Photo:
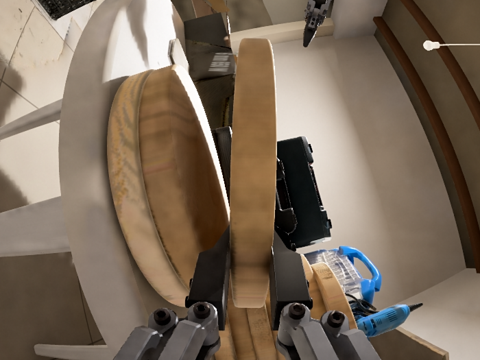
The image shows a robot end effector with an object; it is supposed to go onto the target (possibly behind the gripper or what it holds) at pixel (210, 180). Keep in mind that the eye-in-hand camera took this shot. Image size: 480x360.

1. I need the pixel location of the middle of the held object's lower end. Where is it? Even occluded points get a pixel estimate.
[239, 172]

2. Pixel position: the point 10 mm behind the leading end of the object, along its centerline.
[251, 173]

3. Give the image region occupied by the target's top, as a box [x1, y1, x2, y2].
[168, 64, 238, 299]

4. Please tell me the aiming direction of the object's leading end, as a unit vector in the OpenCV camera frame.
[-1.00, -0.03, -0.01]

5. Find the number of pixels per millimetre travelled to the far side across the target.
0.2

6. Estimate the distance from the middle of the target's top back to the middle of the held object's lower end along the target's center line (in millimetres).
27 mm

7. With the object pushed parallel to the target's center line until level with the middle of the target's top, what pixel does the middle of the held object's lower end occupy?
[206, 180]

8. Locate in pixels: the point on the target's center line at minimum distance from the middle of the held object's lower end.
[240, 173]

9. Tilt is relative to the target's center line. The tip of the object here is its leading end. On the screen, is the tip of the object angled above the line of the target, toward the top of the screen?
Yes

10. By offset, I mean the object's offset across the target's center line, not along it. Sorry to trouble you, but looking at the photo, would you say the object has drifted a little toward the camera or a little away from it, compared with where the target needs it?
toward

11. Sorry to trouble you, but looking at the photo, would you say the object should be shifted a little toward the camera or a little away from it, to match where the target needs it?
away

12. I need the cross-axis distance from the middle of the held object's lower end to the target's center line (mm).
20 mm
